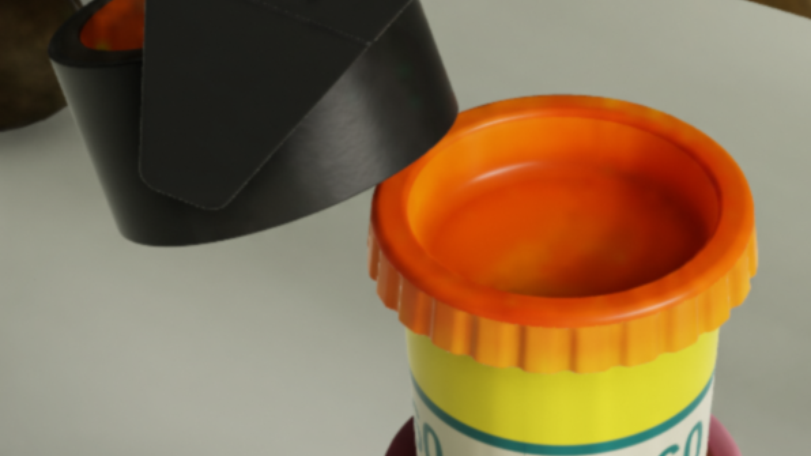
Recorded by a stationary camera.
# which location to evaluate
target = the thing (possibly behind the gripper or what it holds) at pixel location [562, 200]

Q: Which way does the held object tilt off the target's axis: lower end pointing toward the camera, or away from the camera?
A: Toward
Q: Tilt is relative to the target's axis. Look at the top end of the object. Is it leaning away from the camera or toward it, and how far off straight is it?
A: Away from the camera, 18 degrees
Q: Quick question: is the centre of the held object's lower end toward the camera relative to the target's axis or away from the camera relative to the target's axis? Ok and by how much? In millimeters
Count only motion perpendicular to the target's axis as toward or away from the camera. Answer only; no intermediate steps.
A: Toward, 9.0 mm
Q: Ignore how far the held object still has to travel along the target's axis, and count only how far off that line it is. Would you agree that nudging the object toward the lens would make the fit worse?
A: Yes
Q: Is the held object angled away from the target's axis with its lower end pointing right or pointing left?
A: Right
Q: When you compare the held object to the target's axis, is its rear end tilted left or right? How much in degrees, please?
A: Left, 19°
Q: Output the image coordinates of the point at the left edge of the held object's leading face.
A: (114, 225)
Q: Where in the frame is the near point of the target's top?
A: (568, 318)
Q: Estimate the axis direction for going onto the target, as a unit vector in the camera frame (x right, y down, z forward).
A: [-0.02, 0.81, 0.58]
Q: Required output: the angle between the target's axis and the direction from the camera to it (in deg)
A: 54°
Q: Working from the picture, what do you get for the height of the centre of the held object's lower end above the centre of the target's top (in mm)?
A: 12.4 mm
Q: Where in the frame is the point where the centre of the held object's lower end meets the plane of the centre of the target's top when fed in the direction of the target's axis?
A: (291, 246)
